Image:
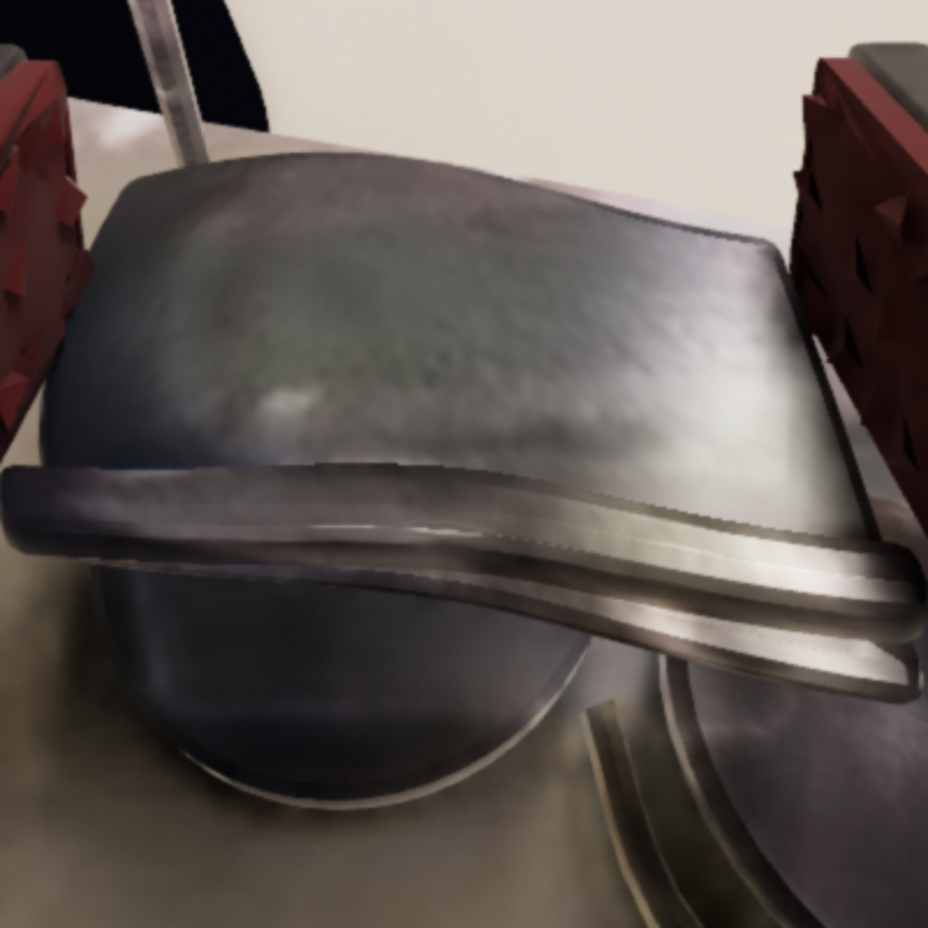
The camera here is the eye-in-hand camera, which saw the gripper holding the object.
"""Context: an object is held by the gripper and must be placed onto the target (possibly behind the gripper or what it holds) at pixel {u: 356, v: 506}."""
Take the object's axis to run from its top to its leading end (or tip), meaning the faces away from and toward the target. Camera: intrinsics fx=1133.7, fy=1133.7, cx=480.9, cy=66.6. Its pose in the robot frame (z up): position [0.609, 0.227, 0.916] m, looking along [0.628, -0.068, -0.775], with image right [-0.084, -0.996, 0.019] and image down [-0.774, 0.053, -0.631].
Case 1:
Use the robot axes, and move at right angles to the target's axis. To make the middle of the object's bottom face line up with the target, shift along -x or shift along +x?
+x
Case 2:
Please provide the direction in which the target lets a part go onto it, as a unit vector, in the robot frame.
[0.00, 0.00, -1.00]
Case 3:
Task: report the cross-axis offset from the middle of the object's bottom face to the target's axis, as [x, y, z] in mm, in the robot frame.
[0.7, 7.9, 0.0]
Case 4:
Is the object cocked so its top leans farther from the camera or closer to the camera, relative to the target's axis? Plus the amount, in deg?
Farther, 12 deg
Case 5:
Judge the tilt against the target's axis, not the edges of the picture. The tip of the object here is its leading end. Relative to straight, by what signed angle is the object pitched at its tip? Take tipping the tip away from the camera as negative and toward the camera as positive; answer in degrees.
+12°
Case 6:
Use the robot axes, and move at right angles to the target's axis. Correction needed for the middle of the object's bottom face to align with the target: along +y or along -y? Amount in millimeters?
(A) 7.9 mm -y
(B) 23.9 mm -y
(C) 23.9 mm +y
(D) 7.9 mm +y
D
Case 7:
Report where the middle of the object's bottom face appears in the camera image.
[457, 367]
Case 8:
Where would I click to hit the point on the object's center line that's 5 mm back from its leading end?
[457, 315]
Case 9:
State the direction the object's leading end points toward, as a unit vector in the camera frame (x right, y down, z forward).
[-0.02, 0.78, 0.62]
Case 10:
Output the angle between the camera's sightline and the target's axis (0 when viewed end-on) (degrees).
19 deg
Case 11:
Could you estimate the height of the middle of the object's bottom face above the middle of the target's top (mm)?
26.1 mm
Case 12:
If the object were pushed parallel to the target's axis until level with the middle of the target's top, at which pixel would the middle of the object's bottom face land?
[456, 507]
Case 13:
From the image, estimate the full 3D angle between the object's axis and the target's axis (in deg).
12 deg
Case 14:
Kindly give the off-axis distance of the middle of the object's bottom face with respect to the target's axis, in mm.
8.0 mm
